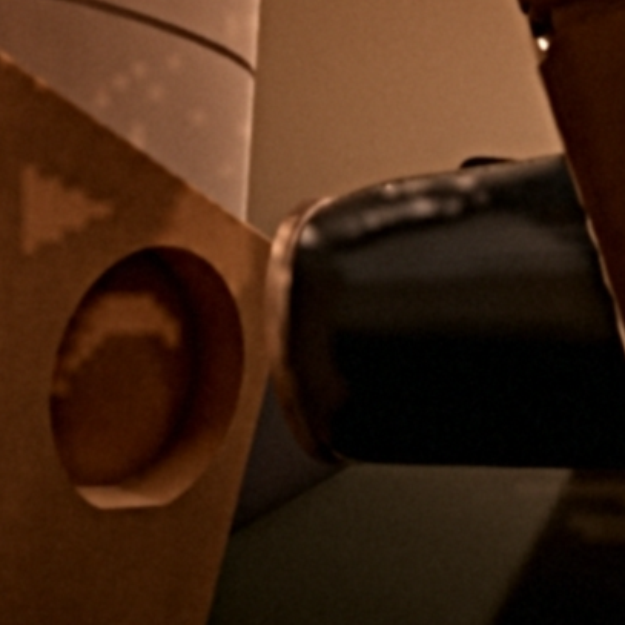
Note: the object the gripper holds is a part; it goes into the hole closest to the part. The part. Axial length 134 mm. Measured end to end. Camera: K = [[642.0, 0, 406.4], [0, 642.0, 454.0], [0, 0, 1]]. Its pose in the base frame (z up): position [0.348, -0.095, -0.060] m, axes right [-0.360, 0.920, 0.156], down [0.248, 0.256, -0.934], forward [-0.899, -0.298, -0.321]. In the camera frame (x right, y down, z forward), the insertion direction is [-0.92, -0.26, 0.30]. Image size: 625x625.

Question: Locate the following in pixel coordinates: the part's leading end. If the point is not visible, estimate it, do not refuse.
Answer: (337, 337)
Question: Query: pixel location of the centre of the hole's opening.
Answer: (164, 384)
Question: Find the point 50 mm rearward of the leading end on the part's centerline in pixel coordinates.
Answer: (605, 321)
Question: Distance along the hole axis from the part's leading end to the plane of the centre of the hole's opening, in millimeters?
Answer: 34.1 mm
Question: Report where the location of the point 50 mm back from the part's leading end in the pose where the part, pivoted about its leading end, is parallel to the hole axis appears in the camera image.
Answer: (596, 396)
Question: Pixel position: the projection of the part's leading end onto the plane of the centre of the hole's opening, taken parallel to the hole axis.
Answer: (193, 304)
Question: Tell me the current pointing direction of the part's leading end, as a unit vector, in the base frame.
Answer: [0.01, -0.97, -0.25]
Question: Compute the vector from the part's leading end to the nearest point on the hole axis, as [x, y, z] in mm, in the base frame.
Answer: [7.8, 0.0, -16.2]
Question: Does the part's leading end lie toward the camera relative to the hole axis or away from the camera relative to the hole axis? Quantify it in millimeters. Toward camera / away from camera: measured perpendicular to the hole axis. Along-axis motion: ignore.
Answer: away, 3.4 mm
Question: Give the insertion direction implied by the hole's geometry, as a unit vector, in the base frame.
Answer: [0.00, -1.00, 0.00]
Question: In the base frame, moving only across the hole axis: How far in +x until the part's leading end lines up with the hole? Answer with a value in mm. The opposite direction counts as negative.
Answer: 7.8
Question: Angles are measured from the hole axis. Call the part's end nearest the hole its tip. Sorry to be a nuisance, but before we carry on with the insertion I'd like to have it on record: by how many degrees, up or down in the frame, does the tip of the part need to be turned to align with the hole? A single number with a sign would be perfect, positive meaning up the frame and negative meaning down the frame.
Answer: +14°
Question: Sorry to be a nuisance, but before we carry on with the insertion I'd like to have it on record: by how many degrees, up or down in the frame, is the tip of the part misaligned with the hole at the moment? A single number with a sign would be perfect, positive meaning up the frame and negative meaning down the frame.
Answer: -14°
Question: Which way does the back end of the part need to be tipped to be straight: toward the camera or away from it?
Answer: The back end needs to be tipped away from the camera.
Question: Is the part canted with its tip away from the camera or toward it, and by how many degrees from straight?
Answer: Tip away from the camera, 3°
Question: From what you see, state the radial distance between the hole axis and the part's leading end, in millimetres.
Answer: 18.0 mm
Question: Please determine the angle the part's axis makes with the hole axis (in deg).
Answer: 14°
